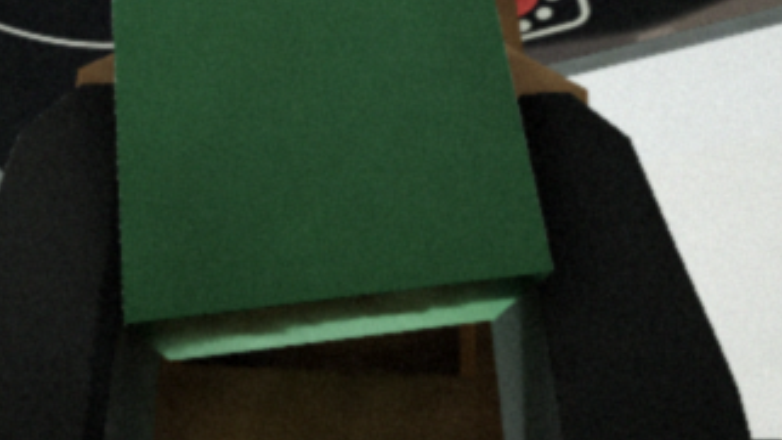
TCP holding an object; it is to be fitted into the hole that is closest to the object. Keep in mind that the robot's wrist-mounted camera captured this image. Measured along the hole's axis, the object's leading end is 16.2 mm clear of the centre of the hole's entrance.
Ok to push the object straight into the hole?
Not yet. Twist the object 10° clockwise, as seen from its back end. Then guide it straight in.
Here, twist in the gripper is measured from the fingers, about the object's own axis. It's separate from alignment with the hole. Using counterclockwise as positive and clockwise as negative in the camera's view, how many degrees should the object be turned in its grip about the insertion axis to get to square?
-7°
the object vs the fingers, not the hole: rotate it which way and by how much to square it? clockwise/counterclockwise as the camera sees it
clockwise, 7°
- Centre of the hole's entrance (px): (325,221)
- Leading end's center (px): (317,185)
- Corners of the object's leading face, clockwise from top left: (151,63), (446,33), (500,319), (167,361)
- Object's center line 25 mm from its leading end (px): (318,107)
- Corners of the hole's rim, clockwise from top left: (193,83), (471,95), (475,376), (161,363)
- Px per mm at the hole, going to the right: 7.2
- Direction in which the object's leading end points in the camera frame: [-0.03, 0.37, 0.93]
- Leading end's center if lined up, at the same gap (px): (324,186)
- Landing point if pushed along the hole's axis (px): (319,220)
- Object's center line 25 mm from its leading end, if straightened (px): (313,106)
